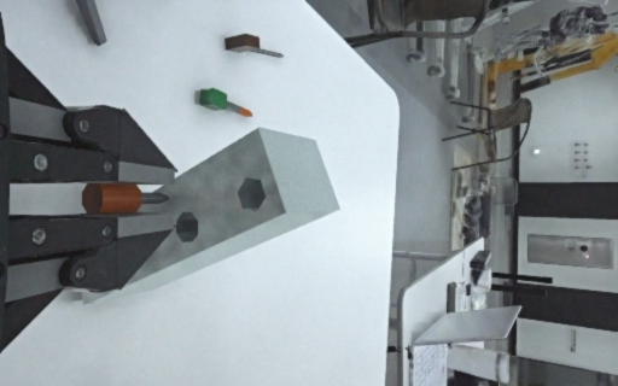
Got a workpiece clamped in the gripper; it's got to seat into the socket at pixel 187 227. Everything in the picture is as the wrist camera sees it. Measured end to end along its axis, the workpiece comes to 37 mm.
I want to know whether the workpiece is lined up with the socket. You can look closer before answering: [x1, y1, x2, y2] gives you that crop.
[40, 60, 230, 250]
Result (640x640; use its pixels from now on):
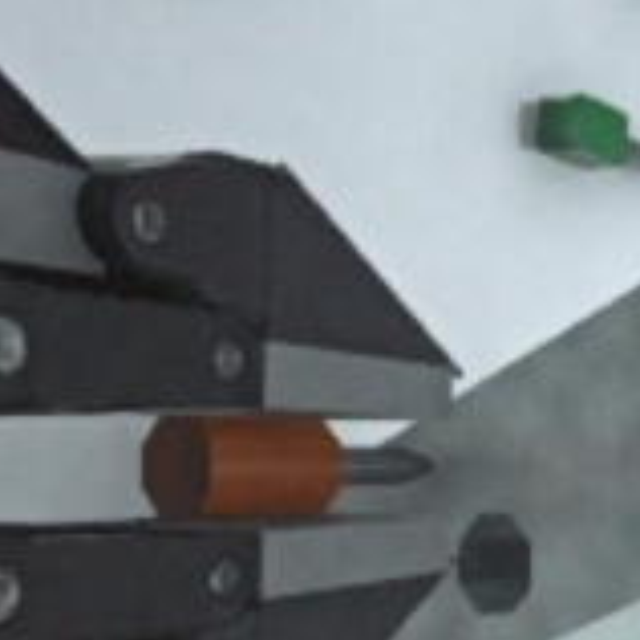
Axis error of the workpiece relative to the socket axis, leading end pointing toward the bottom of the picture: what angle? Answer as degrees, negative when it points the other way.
0
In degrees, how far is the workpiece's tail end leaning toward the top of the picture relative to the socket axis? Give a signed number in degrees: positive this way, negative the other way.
0
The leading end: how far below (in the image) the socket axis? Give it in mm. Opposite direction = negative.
-13
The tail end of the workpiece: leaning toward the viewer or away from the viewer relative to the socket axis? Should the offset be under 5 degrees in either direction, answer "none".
none
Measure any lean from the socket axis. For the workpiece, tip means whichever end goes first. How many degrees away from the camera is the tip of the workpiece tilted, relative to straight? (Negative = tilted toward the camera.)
3°
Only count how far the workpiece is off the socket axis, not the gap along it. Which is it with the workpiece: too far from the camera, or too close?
Too far from the camera, 11 mm.
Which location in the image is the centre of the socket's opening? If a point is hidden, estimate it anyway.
(493, 564)
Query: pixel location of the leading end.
(428, 465)
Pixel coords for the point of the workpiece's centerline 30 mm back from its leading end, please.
(230, 466)
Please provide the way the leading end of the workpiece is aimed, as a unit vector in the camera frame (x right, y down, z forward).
[0.46, 0.01, 0.89]
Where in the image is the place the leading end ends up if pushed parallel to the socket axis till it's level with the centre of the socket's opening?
(432, 465)
